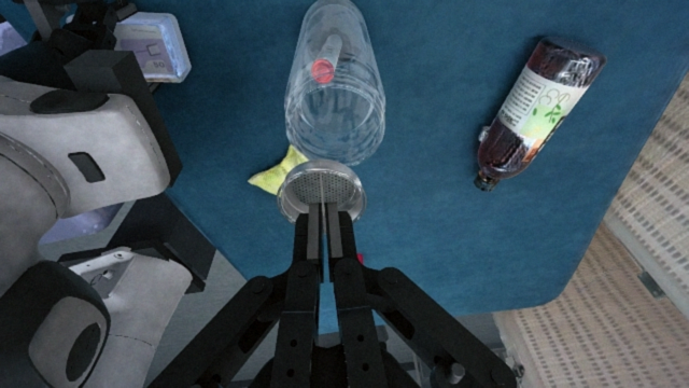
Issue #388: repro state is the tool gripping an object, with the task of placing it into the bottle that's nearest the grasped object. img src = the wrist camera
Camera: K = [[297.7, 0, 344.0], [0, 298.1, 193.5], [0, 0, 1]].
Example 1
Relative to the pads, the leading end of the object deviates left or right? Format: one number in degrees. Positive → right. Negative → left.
4
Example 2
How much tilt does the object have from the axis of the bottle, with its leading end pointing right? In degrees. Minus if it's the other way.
1
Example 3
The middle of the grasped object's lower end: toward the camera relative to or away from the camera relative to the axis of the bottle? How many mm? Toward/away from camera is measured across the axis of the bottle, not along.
away, 25 mm
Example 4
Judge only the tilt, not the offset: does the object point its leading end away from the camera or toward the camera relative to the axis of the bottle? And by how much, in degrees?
away, 1°
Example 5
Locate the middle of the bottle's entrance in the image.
(335, 131)
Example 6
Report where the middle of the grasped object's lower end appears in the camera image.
(322, 187)
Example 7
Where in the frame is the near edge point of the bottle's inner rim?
(336, 88)
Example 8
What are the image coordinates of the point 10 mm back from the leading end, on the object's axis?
(322, 199)
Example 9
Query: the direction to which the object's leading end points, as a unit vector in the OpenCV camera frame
[-0.02, -0.69, 0.72]
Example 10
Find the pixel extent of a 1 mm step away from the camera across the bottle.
1.4
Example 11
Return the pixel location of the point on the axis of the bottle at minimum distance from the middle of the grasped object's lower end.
(335, 154)
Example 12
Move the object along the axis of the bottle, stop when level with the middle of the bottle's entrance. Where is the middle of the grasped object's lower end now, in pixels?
(323, 164)
